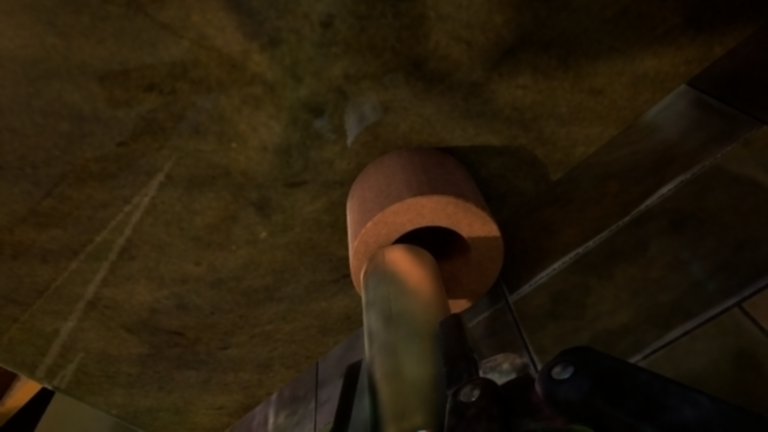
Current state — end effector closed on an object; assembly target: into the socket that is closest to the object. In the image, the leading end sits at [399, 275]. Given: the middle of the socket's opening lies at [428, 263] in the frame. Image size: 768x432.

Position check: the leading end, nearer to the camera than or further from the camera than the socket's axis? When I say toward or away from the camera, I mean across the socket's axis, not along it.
Further
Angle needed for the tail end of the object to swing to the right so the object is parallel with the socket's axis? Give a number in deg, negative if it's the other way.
1
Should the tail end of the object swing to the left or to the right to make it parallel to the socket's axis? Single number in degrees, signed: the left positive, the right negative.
-1
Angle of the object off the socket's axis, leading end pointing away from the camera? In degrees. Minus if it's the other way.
2
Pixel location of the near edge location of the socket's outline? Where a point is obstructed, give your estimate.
[420, 226]
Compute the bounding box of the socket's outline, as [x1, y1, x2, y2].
[383, 225, 473, 298]
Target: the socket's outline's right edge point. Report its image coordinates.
[473, 253]
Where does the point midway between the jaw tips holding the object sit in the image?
[417, 363]
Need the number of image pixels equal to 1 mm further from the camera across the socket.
2.1
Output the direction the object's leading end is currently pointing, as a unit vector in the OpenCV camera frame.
[-0.07, -0.50, 0.86]
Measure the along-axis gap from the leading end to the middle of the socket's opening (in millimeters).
1
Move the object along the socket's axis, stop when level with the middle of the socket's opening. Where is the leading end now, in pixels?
[399, 272]
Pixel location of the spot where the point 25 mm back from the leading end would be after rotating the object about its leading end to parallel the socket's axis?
[409, 322]
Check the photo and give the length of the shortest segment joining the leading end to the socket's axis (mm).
11
